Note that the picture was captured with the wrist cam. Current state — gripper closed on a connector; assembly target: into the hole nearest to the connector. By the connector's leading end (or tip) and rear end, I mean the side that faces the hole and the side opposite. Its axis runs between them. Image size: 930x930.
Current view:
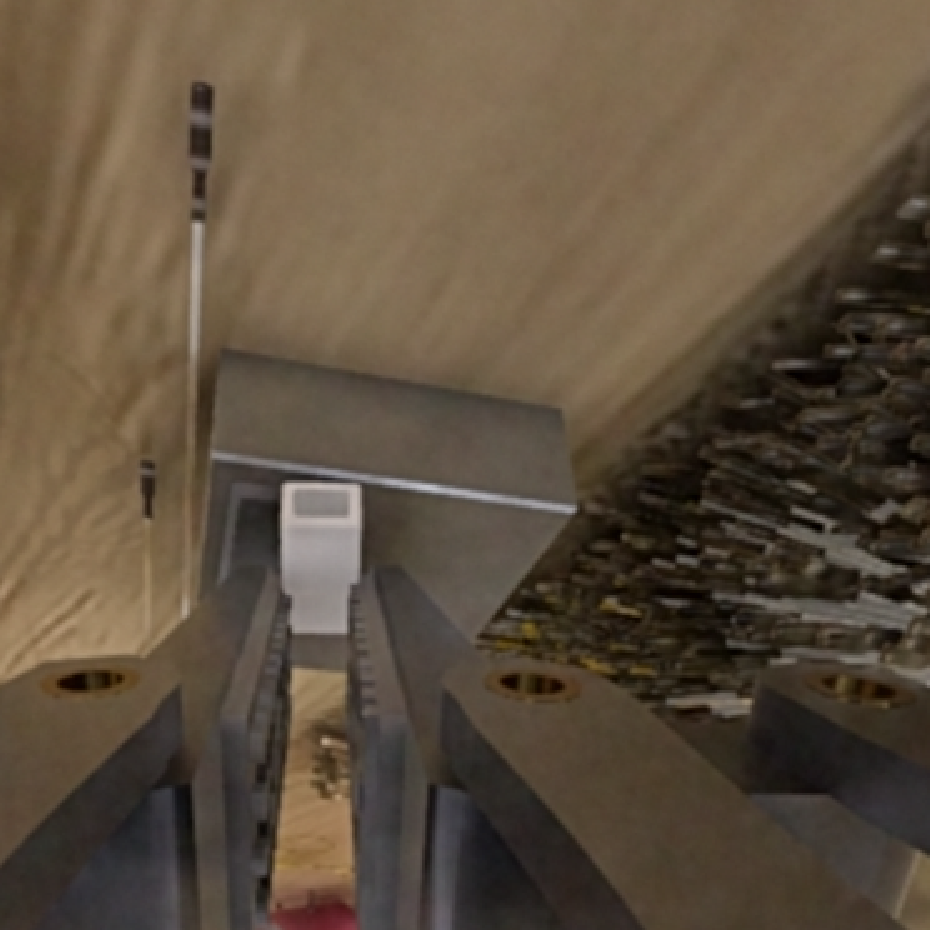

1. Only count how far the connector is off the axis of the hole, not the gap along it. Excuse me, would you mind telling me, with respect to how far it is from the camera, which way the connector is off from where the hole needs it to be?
Too near the camera

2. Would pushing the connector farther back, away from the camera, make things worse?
No

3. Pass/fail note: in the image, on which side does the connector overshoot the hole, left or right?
Right

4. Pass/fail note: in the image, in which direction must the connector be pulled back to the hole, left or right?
Left

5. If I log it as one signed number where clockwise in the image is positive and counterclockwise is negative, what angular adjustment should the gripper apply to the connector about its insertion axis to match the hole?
11.1°

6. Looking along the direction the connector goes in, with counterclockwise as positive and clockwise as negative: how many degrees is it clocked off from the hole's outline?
11.1°

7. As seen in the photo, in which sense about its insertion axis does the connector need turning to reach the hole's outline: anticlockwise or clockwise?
clockwise
